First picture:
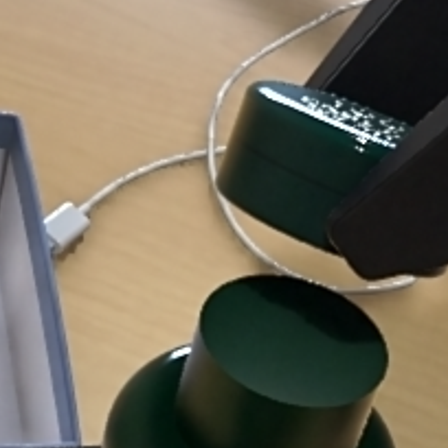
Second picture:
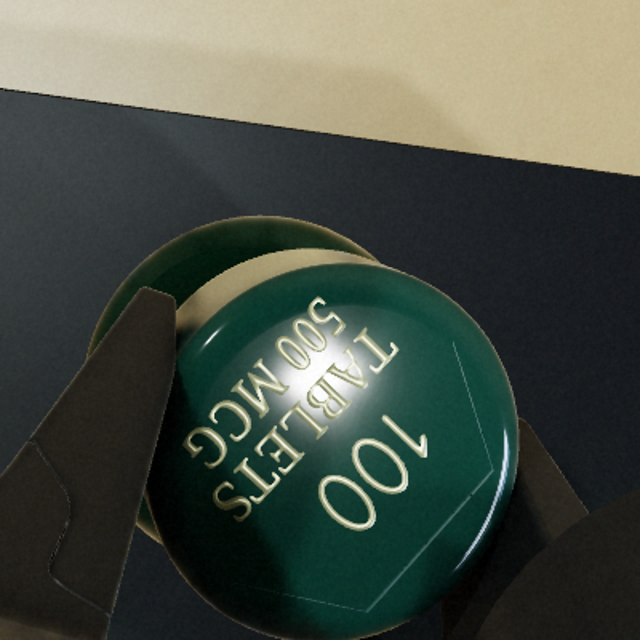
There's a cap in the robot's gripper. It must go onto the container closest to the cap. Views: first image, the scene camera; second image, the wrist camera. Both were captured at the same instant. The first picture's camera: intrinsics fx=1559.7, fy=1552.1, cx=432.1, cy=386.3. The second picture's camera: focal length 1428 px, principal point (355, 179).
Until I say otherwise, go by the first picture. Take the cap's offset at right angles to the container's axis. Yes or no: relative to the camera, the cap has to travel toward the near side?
Yes
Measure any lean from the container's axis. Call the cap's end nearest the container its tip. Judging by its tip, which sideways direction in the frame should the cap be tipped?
Right
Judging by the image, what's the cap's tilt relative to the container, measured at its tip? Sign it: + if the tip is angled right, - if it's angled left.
-2°
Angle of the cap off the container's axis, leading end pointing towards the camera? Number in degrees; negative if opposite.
25
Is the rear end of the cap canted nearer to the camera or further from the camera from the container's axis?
further
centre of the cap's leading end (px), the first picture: (330, 228)
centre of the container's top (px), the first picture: (295, 337)
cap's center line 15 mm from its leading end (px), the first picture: (364, 141)
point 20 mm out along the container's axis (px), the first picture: (328, 241)
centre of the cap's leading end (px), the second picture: (303, 419)
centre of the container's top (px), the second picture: (236, 368)
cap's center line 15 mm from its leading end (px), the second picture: (336, 452)
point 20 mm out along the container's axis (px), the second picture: (215, 348)
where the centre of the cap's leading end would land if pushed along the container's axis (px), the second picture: (311, 427)
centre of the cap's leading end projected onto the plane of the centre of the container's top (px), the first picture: (308, 293)
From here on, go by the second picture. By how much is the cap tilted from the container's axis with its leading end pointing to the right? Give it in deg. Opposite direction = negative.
-17
